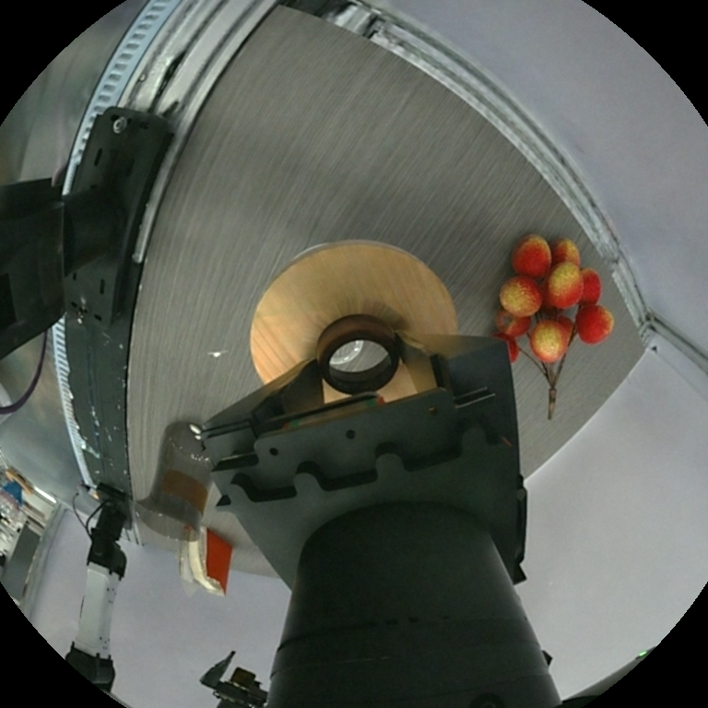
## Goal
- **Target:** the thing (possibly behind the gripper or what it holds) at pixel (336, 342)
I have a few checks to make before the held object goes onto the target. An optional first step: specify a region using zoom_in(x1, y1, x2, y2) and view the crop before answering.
zoom_in(230, 190, 510, 470)
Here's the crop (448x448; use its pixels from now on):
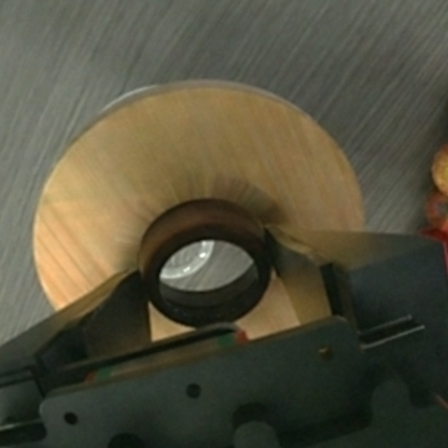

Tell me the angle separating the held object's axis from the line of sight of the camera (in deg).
32 degrees

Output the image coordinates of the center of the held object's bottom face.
(200, 240)

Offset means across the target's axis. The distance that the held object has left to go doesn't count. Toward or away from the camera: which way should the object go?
Away from the camera

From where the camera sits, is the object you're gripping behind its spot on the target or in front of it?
In front

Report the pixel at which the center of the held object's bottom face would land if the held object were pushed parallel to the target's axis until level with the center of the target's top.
(198, 229)

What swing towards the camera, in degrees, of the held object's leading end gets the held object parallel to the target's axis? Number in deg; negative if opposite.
-2

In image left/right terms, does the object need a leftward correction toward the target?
Yes

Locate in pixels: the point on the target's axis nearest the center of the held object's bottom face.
(172, 255)

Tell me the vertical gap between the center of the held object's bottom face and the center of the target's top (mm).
8.7 mm

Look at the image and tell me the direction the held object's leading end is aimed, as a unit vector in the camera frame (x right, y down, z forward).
[-0.10, -0.56, 0.82]
